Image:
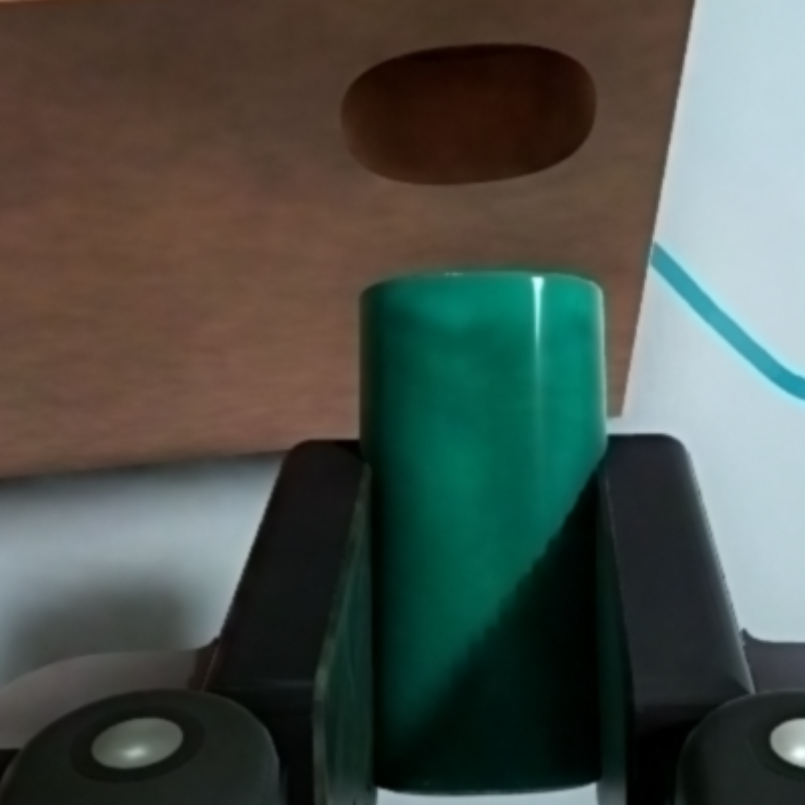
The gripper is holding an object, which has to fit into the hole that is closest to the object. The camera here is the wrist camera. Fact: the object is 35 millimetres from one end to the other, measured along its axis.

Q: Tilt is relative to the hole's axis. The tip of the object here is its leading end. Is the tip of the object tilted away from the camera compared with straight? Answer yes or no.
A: no
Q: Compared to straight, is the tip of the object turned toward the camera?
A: Yes
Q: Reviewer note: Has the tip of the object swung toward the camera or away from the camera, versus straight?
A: The tip has swung 14° toward the camera.
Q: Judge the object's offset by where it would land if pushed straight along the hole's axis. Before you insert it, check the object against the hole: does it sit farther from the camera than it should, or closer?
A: Farther
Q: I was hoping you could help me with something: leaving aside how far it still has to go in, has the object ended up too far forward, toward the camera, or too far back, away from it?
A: back
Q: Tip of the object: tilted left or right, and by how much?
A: Right by 5°
